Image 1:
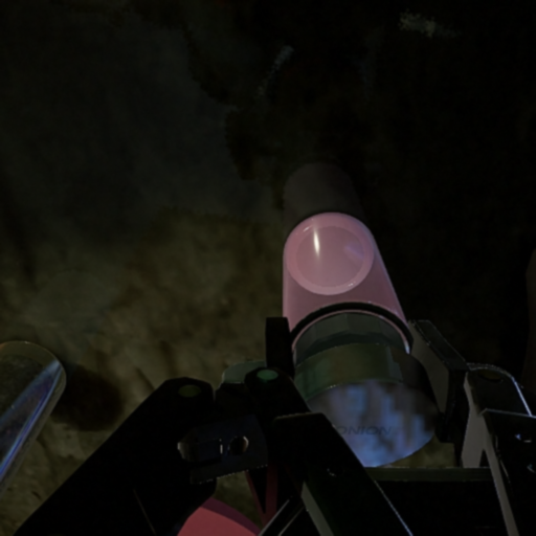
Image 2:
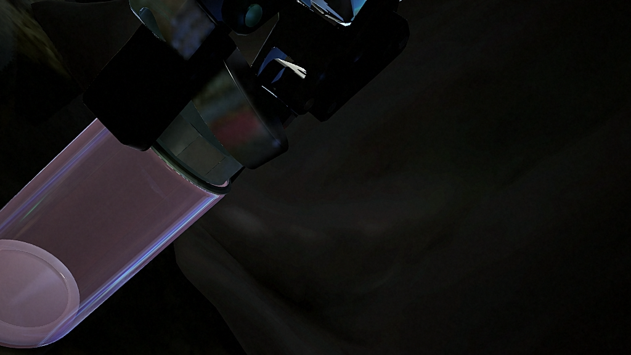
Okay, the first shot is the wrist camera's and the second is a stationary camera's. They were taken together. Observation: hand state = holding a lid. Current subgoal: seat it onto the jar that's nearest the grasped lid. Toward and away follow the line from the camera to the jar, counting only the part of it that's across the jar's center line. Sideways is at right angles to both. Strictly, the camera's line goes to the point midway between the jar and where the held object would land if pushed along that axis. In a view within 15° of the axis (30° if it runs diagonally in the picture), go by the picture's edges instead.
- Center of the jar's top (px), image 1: [352, 379]
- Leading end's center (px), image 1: [354, 392]
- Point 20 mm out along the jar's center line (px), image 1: [361, 427]
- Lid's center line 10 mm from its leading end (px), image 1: [360, 421]
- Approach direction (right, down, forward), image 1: [0.03, -0.46, 0.89]
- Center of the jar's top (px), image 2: [206, 119]
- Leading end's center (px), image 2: [219, 108]
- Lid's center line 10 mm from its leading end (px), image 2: [246, 92]
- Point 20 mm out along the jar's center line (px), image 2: [253, 76]
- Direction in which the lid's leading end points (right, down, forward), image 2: [-0.87, 0.48, 0.12]
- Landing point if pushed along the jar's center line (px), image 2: [206, 120]
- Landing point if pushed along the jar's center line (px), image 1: [352, 380]
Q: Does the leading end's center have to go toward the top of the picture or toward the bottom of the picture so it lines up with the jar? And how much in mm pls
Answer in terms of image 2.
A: 0.1 mm up
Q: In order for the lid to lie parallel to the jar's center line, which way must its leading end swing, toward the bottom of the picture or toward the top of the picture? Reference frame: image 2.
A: Down
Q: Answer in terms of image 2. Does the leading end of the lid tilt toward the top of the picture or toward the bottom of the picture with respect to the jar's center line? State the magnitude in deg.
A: 11° up
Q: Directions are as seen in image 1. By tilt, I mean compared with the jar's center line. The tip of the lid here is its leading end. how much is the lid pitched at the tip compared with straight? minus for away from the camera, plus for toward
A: +12°
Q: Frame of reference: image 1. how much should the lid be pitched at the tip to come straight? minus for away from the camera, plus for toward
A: -12°
